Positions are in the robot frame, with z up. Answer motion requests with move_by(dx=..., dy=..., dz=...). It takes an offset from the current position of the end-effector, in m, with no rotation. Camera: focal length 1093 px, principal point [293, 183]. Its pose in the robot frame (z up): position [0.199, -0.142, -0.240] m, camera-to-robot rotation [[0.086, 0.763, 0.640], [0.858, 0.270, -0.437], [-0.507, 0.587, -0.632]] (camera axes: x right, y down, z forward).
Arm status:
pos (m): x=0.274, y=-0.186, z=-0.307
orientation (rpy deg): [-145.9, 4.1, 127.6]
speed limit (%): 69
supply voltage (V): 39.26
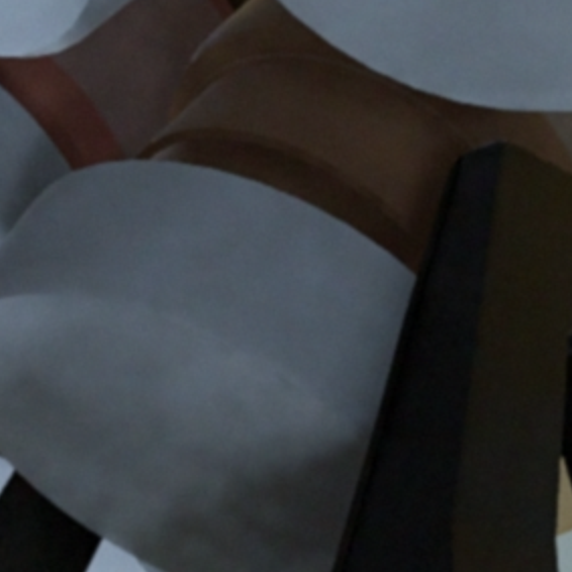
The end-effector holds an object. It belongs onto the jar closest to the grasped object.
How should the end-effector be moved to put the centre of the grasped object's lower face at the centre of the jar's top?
move_by(dx=0.002, dy=-0.001, dz=-0.008)
